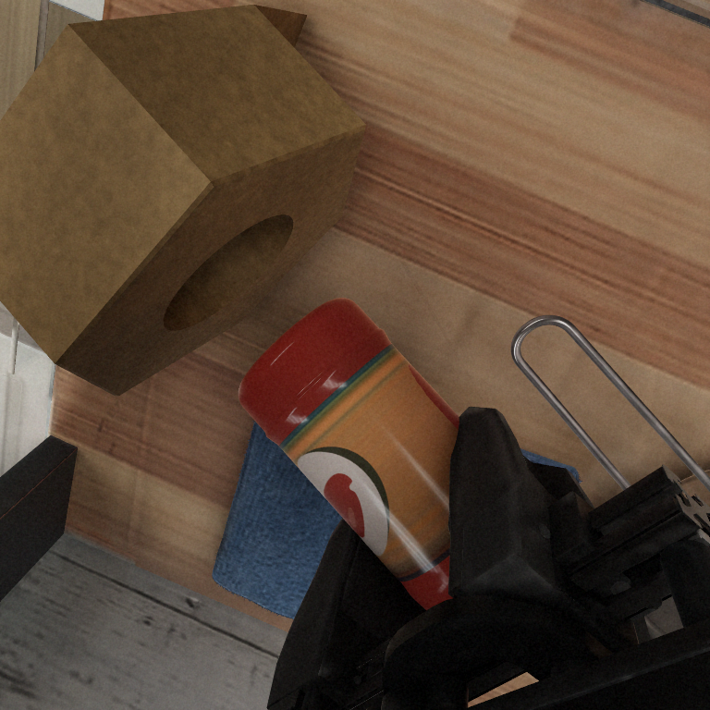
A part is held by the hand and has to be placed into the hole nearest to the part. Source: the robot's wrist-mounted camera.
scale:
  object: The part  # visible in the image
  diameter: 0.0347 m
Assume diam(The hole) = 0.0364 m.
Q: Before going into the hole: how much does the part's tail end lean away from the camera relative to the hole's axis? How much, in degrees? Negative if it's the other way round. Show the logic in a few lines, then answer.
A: Leading end at [289, 342]
50 mm back along its center line: [442, 511]
If it were straight, that would be at [441, 511]
The difference has a component of 0.7 px toward the camera
At about 1.03 px/mm, that's 0.7 / 1.03 = 0.7 mm
Its tail end leans asin(0.7 / 50) = 1° that way, so its leading end points away from the camera
Answer: -1

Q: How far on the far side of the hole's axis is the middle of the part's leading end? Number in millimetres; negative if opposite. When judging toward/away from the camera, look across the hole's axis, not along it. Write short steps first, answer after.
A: Leading end at [289, 342], hole at [231, 274]
Gap along the axis ≈ 19.3 mm
Pushed straight in, it lands at [231, 278]
Its miss has a component of 3.4 px away from the camera
Scale that way ≈ 1.29 px/mm
Offset = 3.4 / 1.29 = 2.6 mm
Answer: 2.6

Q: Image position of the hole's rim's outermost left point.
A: [168, 329]

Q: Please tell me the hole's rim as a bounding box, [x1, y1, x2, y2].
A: [163, 214, 293, 330]

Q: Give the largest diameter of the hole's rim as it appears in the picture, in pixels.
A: 168 px

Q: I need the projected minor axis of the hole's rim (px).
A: 48 px

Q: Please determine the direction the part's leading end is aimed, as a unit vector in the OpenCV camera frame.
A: [-0.67, -0.74, 0.07]

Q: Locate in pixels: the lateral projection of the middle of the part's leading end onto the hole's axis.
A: [289, 339]
